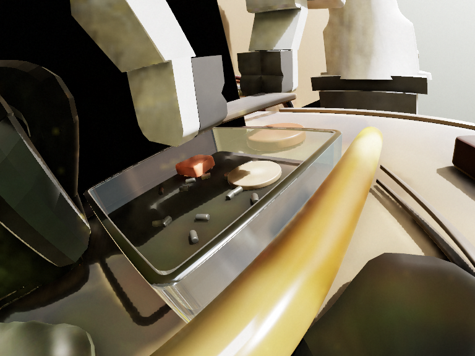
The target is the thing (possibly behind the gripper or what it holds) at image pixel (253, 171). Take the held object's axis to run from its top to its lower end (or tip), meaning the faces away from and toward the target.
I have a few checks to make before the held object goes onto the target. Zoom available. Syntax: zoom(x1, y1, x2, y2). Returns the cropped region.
zoom(180, 80, 340, 240)
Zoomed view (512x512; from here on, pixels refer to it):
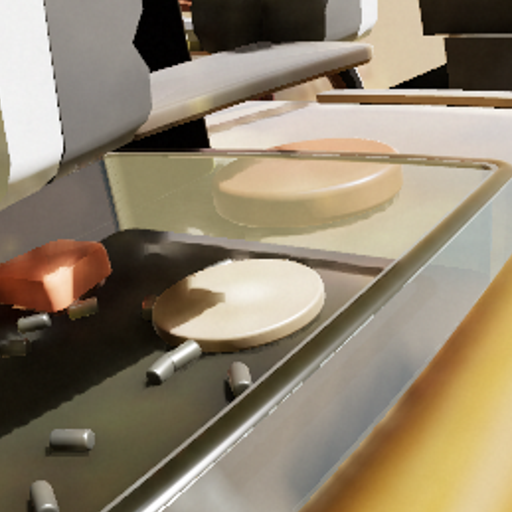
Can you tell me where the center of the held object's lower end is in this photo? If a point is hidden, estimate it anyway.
(215, 91)
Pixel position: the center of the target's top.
(236, 294)
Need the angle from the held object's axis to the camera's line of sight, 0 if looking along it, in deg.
79
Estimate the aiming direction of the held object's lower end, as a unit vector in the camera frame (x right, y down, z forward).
[0.17, 0.87, 0.47]
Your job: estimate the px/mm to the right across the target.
8.7
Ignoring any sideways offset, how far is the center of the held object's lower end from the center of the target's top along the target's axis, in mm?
24 mm
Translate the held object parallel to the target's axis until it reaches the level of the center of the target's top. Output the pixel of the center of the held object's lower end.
(259, 315)
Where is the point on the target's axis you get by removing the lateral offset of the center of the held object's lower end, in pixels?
(193, 86)
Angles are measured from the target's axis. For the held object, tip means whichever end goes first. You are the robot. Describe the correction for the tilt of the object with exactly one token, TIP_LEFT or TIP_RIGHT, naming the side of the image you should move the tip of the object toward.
TIP_RIGHT
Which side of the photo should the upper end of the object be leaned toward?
The left.
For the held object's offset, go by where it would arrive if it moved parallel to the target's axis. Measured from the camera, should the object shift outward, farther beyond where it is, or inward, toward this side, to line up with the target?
Outward
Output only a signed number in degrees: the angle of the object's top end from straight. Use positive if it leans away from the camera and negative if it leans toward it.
-2
